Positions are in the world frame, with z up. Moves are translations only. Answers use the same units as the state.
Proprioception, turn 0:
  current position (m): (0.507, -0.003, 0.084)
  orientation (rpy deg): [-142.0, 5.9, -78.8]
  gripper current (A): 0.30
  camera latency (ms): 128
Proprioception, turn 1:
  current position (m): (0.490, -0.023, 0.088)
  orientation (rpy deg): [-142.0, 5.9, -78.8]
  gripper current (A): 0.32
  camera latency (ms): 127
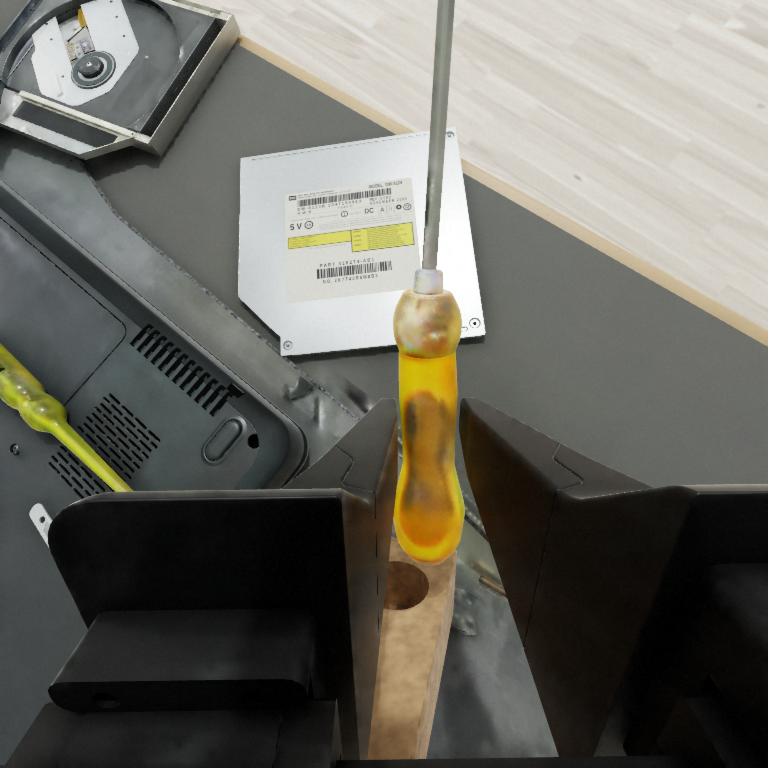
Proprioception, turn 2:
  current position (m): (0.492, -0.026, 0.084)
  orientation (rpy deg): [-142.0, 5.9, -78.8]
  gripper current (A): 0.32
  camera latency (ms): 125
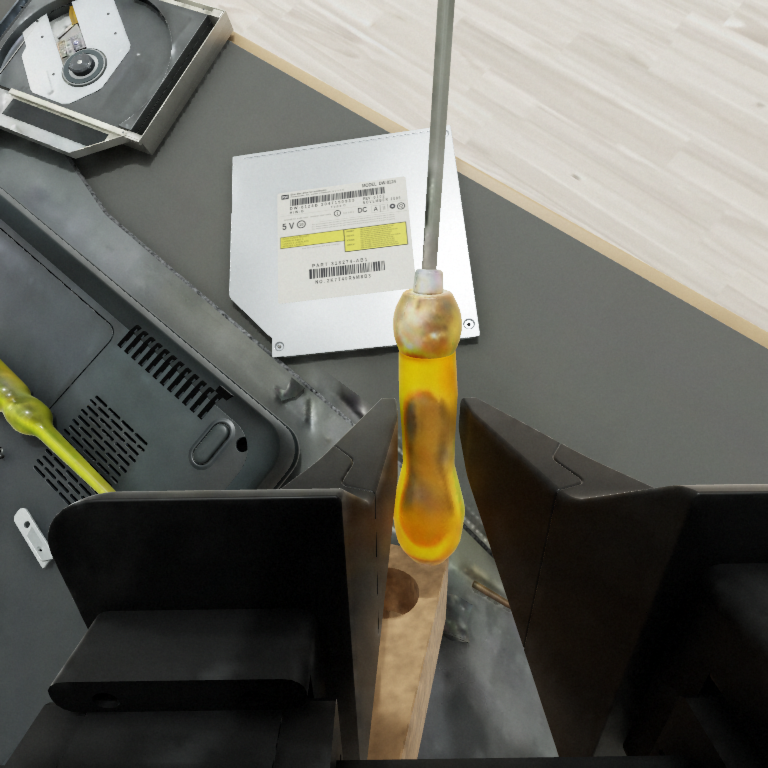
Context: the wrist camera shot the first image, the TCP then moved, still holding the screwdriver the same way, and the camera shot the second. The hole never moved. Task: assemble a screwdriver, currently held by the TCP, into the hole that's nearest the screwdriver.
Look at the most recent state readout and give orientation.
[-142.0, 5.9, -78.8]

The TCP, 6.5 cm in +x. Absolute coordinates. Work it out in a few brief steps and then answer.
Now at (0.492, -0.026, 0.084)
Move by (0.065, 0.000, 0.000)
x: 0.492 + 0.065 = 0.557
y: -0.026 + 0.000 = -0.026
z: 0.084 + 0.000 = 0.084
Answer: (0.557, -0.026, 0.084)

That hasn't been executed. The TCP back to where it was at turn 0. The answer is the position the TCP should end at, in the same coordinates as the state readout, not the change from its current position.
(0.507, -0.003, 0.084)
